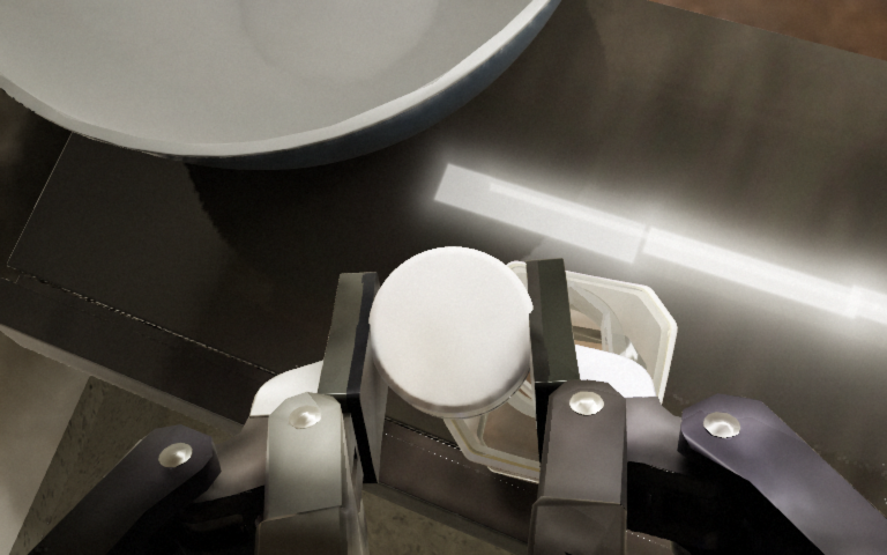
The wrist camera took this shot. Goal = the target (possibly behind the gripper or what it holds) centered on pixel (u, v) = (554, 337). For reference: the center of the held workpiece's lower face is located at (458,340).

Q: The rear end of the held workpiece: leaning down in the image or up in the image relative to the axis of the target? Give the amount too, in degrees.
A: down, 5°
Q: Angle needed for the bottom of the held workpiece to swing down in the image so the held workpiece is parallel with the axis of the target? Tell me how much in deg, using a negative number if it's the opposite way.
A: 5
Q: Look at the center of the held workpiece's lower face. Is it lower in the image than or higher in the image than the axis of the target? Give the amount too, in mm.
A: lower, 2.8 mm
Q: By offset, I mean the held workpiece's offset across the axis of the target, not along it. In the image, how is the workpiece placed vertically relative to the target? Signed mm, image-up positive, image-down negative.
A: -2.8 mm
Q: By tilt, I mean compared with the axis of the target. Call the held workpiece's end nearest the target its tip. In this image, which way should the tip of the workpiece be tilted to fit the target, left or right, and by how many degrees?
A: Right, 4 degrees
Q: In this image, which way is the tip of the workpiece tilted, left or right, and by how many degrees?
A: Left, 4 degrees
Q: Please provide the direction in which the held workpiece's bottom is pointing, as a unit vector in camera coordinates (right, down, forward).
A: [0.08, 0.16, 0.98]
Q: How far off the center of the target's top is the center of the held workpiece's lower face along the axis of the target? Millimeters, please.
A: Can't tell exactly from nearly end-on: probably 3 to 23 mm. A look from the side would help.
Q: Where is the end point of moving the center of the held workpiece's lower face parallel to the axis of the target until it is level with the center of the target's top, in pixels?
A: (466,352)
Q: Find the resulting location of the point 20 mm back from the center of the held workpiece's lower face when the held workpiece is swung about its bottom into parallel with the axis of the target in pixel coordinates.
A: (443,322)
